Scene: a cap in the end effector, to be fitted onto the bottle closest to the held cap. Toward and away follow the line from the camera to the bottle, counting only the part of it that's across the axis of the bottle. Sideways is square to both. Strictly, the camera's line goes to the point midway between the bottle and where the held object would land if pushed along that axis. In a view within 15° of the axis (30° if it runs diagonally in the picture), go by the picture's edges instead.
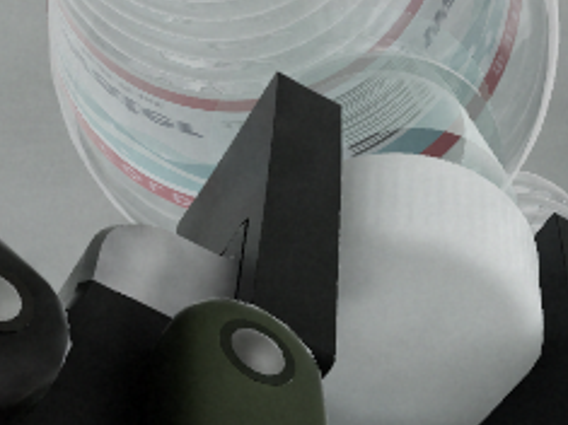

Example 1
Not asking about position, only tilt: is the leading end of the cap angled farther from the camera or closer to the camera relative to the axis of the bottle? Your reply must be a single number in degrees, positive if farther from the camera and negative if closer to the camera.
-1.3
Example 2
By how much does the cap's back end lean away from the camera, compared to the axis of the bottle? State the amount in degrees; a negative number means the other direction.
1.3
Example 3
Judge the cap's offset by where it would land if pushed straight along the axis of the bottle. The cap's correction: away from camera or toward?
Toward the camera.
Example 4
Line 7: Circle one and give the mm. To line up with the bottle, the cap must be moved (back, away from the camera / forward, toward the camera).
Forward, toward the camera, 2.9 mm
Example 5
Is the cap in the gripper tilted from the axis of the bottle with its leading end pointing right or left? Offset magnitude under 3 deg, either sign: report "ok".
right
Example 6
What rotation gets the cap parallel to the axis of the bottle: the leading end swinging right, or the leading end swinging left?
left
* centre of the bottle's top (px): (373, 182)
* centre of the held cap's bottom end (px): (394, 268)
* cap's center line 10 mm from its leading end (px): (394, 338)
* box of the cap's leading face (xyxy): [253, 154, 537, 371]
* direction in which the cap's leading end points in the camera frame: [0.05, -0.58, 0.81]
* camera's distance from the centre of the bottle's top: 14.8 cm
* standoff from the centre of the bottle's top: 11.3 mm
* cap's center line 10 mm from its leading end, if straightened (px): (421, 327)
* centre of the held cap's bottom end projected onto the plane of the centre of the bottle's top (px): (368, 210)
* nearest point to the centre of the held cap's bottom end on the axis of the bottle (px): (399, 239)
